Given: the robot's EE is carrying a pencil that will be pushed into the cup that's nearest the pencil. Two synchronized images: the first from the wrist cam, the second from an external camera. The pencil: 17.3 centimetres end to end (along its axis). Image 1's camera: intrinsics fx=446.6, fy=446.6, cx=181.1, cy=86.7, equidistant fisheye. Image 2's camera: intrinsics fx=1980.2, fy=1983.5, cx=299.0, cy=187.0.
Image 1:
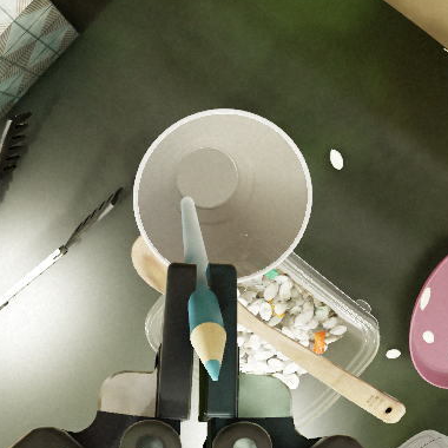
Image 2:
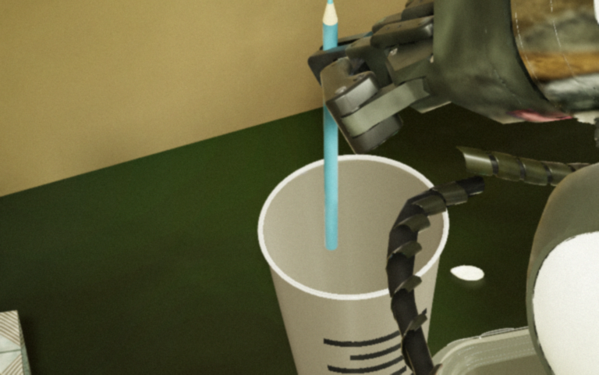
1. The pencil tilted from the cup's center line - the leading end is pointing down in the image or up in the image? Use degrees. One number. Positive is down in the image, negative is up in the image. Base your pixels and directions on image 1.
-3
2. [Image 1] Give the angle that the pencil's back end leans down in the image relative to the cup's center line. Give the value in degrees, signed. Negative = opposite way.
3
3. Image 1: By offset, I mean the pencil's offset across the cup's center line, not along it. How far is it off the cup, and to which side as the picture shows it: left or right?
20.1 mm to the left
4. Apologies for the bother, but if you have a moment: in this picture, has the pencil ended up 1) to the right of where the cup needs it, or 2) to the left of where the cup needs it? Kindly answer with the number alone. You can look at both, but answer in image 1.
2
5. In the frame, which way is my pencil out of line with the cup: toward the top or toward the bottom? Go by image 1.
bottom
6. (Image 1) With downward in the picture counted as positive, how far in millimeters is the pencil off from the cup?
+1.4 mm
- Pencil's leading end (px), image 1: (187, 202)
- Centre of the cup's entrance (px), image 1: (224, 199)
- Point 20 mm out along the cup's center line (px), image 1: (228, 203)
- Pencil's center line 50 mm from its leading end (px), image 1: (190, 222)
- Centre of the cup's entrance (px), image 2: (352, 223)
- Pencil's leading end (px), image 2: (331, 246)
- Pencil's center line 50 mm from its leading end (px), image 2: (330, 180)
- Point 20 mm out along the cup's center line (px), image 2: (351, 197)
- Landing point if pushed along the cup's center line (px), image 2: (331, 249)
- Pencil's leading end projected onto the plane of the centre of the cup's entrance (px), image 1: (187, 201)
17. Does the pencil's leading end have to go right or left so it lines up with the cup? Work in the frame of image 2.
Right
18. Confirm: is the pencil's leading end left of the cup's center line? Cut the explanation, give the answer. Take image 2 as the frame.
Yes
